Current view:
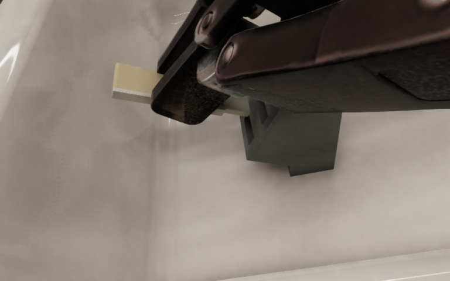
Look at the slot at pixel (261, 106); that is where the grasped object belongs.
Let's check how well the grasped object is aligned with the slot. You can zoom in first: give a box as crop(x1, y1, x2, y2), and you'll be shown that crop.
crop(90, 10, 270, 190)
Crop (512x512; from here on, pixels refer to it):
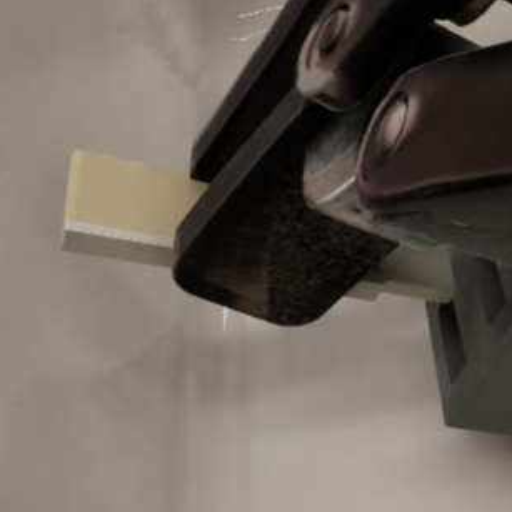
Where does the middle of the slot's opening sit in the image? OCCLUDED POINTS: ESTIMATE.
(487, 275)
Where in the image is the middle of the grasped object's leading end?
(447, 267)
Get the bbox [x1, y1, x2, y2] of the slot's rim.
[472, 228, 505, 324]
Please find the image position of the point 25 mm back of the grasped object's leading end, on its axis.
(289, 239)
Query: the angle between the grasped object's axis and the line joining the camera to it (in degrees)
67
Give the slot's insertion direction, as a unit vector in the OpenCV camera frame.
[0.94, 0.14, 0.32]
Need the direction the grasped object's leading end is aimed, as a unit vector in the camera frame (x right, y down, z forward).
[0.93, 0.13, 0.35]
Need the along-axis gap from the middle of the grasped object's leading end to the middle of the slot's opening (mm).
4.5
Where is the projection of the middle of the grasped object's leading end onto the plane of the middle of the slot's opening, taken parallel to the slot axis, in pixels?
(474, 272)
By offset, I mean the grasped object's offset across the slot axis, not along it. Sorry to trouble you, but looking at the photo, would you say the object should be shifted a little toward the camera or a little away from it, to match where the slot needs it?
toward
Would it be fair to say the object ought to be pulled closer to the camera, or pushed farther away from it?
pulled
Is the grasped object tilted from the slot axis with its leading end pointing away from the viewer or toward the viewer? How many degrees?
2° away
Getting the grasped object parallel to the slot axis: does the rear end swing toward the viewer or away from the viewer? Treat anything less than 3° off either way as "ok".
ok
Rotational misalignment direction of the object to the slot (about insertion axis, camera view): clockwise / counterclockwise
clockwise
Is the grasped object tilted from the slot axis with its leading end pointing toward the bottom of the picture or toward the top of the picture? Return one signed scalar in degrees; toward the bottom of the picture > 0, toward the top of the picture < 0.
-1
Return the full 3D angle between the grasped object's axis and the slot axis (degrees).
2
